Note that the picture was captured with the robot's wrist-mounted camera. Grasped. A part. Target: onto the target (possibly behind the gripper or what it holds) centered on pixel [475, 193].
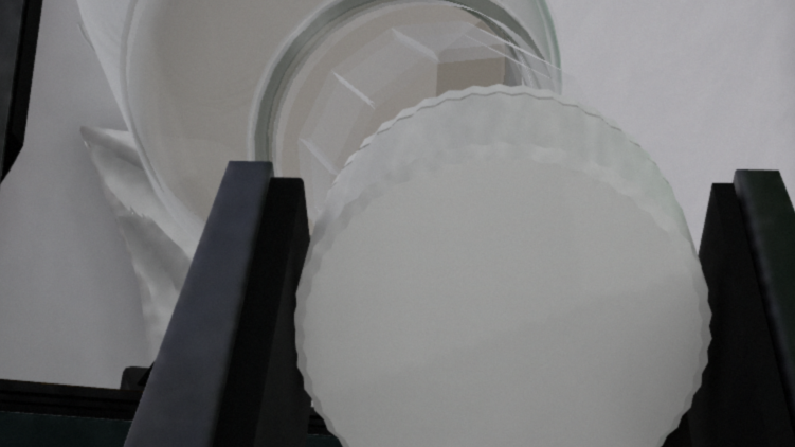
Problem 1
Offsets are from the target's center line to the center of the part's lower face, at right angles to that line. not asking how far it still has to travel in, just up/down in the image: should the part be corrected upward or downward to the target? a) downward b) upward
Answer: b
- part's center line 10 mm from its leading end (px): (500, 302)
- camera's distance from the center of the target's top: 12.9 cm
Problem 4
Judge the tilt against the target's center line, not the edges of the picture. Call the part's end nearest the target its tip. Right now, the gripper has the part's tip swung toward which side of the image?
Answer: Right
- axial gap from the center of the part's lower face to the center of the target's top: 7.8 mm
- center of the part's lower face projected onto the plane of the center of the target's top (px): (473, 235)
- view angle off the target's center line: 28°
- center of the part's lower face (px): (499, 259)
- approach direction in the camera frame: [-0.36, -0.34, 0.87]
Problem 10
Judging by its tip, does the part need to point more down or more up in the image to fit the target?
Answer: down
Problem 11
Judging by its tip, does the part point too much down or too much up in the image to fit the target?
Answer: up
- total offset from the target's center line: 4.9 mm
